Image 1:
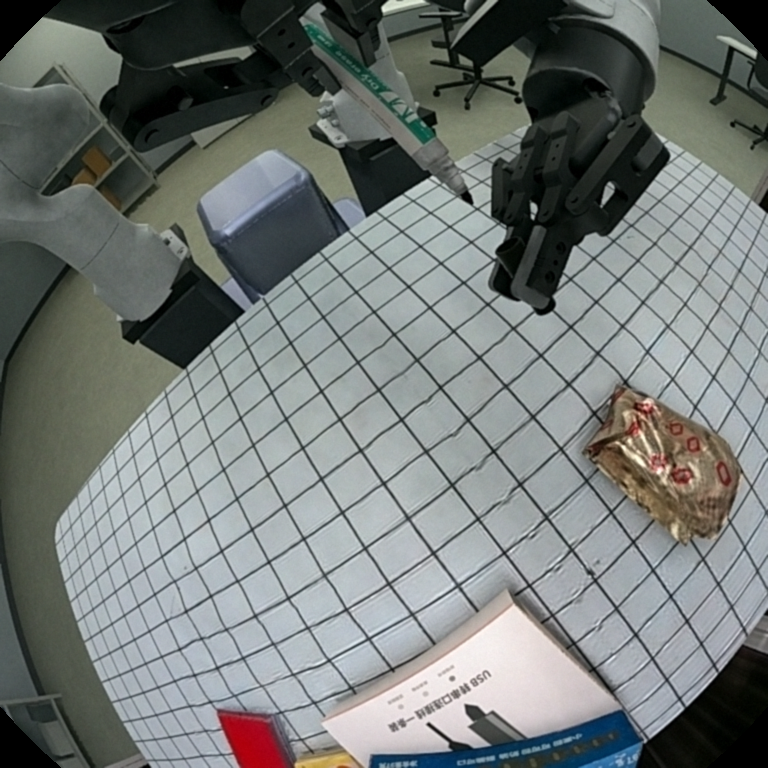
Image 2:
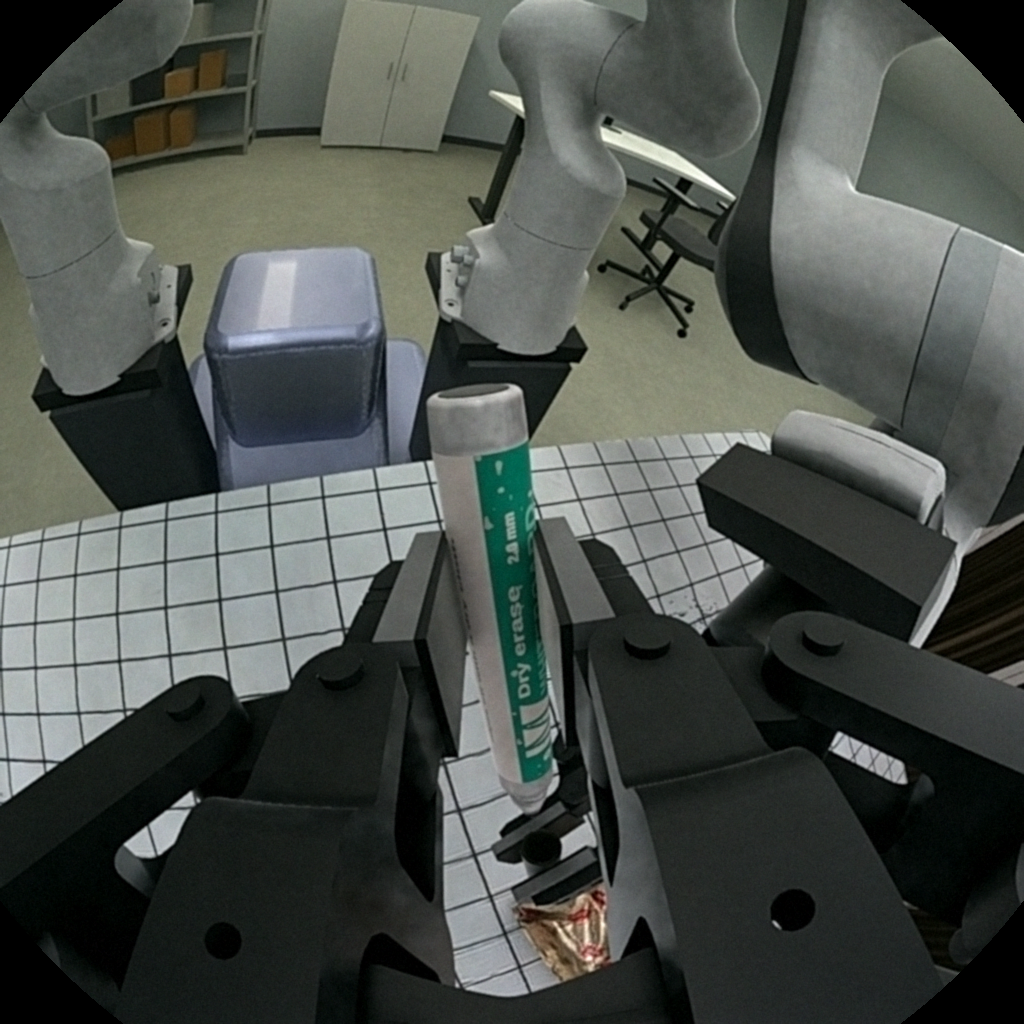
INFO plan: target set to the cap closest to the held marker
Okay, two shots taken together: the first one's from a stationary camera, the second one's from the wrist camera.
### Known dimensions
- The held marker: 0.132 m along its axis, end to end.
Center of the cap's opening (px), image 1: (507, 245)
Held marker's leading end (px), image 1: (472, 204)
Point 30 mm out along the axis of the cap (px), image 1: (473, 196)
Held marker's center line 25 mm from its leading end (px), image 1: (440, 164)
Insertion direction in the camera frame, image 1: [0.65, 0.64, 0.42]
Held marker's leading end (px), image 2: (532, 816)
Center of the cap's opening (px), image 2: (541, 846)
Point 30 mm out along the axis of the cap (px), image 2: (538, 817)
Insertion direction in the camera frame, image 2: [0.08, 0.89, 0.45]
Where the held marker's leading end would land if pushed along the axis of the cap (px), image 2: (534, 842)
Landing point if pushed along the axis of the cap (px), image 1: (502, 246)
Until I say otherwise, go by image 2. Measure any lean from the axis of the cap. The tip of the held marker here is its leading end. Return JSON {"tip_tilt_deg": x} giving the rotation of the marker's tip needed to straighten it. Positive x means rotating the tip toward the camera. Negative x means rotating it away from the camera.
{"tip_tilt_deg": -2}
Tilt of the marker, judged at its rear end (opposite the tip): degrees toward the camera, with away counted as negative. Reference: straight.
-2°
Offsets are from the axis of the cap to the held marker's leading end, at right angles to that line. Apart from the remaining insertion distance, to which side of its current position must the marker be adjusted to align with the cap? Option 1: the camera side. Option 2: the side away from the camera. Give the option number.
1
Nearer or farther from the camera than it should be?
farther
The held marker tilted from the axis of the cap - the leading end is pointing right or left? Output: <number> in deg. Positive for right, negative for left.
1
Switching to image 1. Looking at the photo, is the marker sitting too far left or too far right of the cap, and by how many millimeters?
Too far left, 2.4 mm
